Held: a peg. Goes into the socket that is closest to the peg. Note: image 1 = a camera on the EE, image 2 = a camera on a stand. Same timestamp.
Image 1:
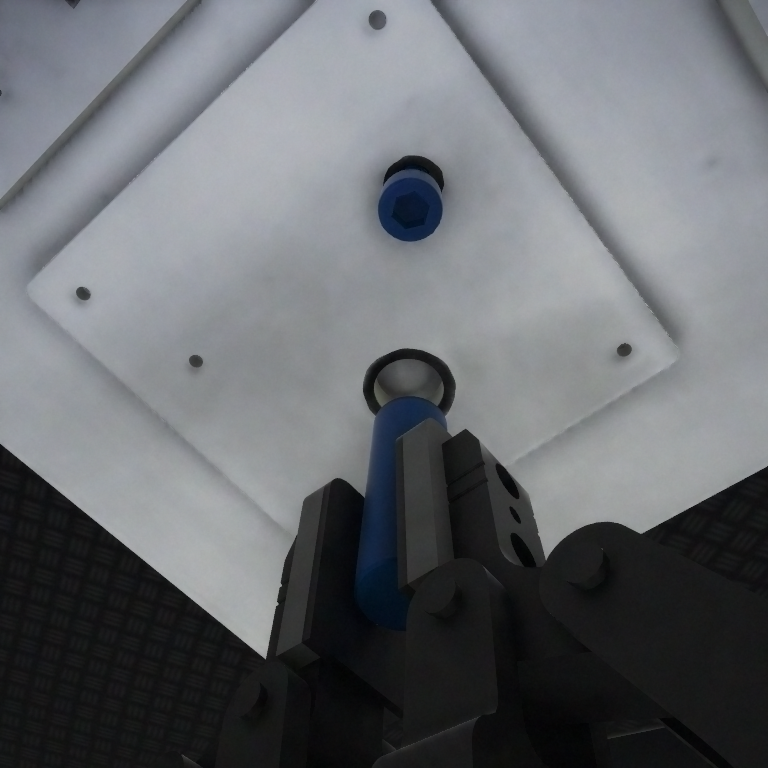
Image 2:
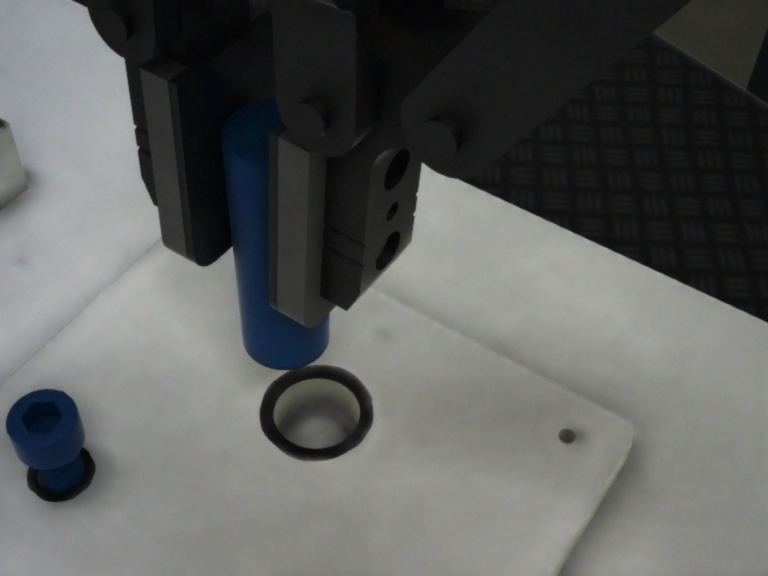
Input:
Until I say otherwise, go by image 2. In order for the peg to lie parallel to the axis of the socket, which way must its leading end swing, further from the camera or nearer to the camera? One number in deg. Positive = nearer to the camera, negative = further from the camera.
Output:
0
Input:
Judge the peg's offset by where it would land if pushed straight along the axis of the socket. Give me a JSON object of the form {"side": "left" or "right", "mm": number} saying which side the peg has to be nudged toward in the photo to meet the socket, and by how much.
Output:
{"side": "right", "mm": 5}
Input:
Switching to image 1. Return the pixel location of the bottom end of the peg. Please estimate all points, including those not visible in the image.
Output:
[410, 426]
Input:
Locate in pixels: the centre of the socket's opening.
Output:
[408, 390]
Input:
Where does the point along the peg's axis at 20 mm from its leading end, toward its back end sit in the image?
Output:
[408, 483]
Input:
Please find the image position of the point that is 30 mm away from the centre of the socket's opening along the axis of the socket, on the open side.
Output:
[405, 459]
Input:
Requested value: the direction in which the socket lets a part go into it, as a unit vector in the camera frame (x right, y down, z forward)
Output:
[0.05, -0.48, 0.88]
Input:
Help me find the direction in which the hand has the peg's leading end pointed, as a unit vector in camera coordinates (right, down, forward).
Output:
[0.05, -0.48, 0.87]
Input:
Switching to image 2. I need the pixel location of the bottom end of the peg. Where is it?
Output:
[286, 336]
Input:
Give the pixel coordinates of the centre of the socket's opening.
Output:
[316, 411]
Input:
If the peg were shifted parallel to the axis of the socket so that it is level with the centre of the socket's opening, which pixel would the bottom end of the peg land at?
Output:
[291, 414]
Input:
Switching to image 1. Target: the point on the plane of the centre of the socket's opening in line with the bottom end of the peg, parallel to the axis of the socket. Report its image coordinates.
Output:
[412, 372]
